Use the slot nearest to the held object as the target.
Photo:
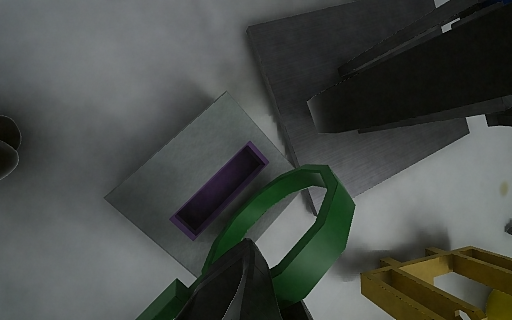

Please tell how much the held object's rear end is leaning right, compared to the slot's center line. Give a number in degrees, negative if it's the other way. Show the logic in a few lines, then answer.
Leading end at (250, 211)
50 mm back along its center line: (283, 236)
If it were straight, that would be at (285, 237)
The difference has a component of 1.2 px left
At about 2.29 px/mm, that's 1.2 / 2.29 = 0.5 mm
Its rear end leans asin(0.5 / 50) = 1° that way, so its leading end points right
Final answer: -1

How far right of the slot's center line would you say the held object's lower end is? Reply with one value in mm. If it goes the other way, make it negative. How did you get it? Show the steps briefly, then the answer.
Leading end at (250, 211), slot at (222, 188)
Gap along the axis ≈ 3.3 mm
Pushed straight in, it lands at (248, 209)
Its miss has a component of 26.0 px right
Scale that way ≈ 1.59 px/mm
Offset = 26.0 / 1.59 = 16.4 mm
Final answer: 16.4

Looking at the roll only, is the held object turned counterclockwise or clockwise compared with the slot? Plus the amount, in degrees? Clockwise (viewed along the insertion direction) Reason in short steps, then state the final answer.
Across its leading end, its midline runs from (235, 225) to (264, 196)
Matched to the slot, that would run from (235, 226) to (263, 196)
So it's rolled about 2° clockwise
Final answer: Clockwise, 2°

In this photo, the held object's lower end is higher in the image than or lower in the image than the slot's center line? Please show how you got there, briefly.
Leading end at (250, 211), slot at (222, 188)
Gap along the axis ≈ 3.3 mm
Pushed straight in, it lands at (248, 209)
Its miss has a component of 22.4 px down in the image
Scale that way ≈ 1.63 px/mm
Offset = 22.4 / 1.63 = 13.7 mm
Final answer: Lower
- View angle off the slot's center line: 12°
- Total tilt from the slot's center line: 1°
